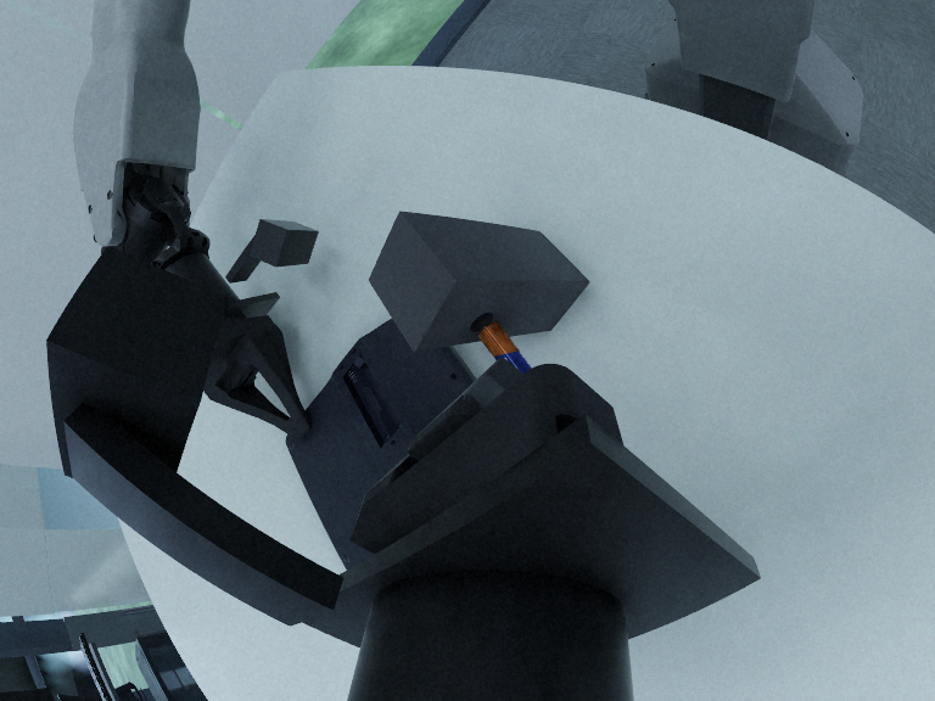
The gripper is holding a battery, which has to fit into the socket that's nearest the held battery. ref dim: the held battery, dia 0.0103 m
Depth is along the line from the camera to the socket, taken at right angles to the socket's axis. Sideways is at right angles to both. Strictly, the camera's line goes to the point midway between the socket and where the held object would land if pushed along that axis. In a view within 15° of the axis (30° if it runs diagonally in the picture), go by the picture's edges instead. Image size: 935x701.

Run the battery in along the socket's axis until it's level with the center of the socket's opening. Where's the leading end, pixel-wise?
(485, 326)

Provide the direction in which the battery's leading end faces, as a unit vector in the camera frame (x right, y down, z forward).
[-0.58, -0.78, 0.24]

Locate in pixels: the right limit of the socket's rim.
(492, 313)

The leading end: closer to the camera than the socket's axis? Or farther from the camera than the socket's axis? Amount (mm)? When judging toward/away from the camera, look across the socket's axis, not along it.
5.3 mm farther

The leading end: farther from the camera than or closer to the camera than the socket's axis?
farther

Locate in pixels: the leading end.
(486, 327)

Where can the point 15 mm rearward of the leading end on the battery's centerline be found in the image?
(507, 354)

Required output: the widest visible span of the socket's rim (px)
28

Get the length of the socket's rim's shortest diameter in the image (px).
12

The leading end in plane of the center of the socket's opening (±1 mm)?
yes

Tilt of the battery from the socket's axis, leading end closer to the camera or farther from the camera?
closer

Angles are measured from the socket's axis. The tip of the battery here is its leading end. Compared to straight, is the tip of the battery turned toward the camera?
Yes

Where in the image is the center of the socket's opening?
(481, 322)

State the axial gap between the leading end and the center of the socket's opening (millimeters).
0.5

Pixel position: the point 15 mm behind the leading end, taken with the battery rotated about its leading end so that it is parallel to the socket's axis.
(506, 353)

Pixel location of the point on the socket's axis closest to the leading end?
(482, 323)

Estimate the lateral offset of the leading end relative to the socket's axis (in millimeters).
5.3
